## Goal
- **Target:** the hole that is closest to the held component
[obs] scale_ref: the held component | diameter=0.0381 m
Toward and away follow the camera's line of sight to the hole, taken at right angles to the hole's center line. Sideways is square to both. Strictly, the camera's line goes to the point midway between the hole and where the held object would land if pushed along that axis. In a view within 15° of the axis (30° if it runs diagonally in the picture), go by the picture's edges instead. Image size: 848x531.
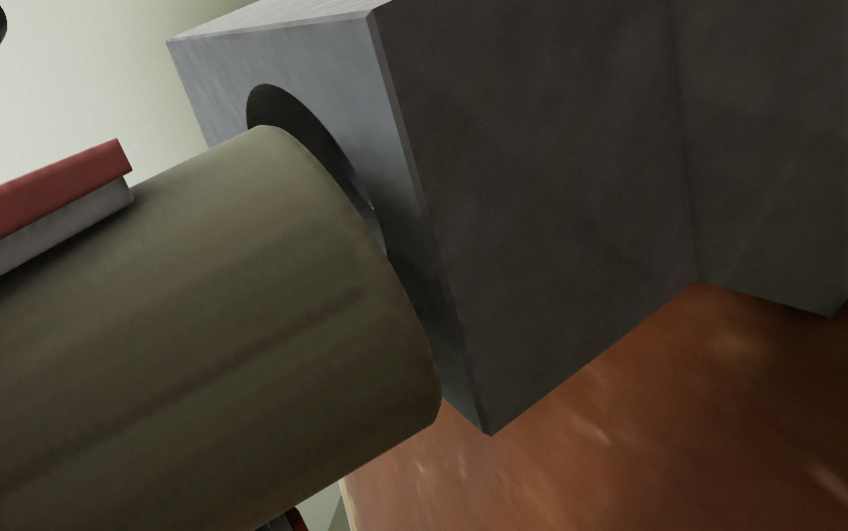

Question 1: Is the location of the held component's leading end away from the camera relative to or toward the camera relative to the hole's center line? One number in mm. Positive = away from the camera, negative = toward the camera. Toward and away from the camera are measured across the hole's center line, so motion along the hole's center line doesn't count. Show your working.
Leading end at (335, 256), hole at (305, 189)
Gap along the axis ≈ 7.5 mm
Pushed straight in, it lands at (382, 228)
Its miss has a component of 44.7 px toward the camera
Scale that way ≈ 2.62 px/mm
Offset = 44.7 / 2.62 = 17.1 mm
=> -17.1
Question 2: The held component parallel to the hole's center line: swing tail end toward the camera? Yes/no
Yes
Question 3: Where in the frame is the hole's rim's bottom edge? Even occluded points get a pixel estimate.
(369, 296)
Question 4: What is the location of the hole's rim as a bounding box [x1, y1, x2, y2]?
[246, 84, 387, 296]
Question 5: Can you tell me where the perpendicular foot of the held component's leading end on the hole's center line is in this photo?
(267, 209)
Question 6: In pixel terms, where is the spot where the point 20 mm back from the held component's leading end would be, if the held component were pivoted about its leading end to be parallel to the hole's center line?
(195, 338)
